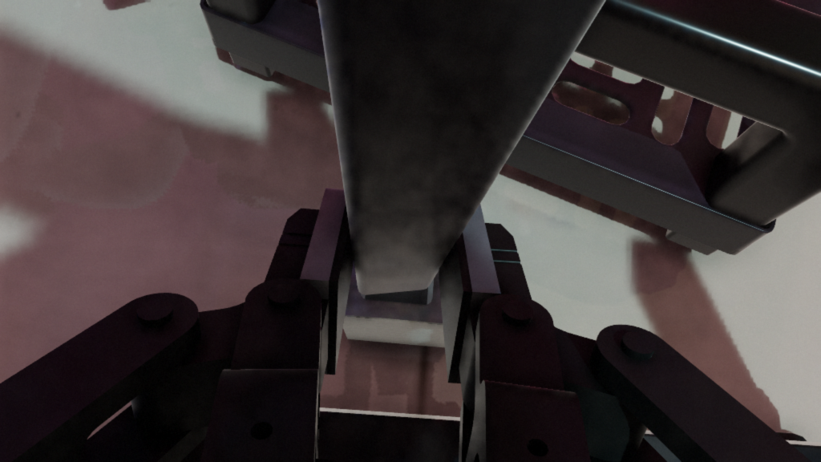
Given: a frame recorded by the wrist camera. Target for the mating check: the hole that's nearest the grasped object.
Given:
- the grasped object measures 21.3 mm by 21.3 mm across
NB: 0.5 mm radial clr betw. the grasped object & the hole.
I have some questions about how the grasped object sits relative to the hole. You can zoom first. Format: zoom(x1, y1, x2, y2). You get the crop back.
zoom(310, 110, 540, 340)
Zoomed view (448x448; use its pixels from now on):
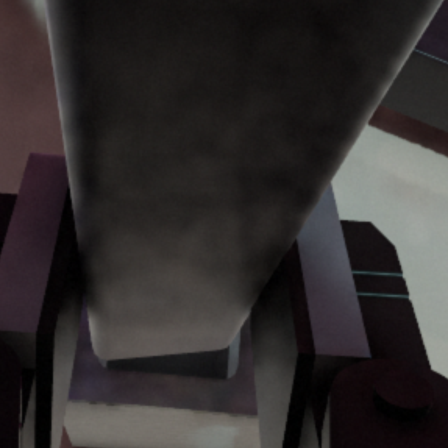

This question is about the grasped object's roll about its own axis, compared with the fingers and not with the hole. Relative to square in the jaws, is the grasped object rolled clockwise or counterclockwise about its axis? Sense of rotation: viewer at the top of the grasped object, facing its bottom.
Counterclockwise

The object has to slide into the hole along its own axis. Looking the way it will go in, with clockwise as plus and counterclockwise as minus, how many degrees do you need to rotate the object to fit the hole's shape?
+11°

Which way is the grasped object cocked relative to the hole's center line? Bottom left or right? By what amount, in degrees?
Left, 1 deg

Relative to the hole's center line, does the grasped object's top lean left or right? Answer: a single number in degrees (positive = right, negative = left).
1

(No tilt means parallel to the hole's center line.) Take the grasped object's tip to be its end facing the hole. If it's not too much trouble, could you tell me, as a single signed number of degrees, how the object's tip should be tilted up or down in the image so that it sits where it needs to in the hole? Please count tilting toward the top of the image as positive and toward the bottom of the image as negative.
-4°

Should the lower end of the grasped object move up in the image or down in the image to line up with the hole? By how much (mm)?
0 mm
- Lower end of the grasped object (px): (157, 286)
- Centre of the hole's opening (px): (172, 306)
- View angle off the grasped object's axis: 12 deg

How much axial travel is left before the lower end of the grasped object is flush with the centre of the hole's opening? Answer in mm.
Hard to tell when looking along the axis: probably 1 to 21 mm. A side view would settle it.
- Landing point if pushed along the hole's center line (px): (157, 303)
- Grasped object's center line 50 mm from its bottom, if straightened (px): (162, 163)
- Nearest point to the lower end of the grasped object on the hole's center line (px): (174, 288)
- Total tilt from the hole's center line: 5 deg
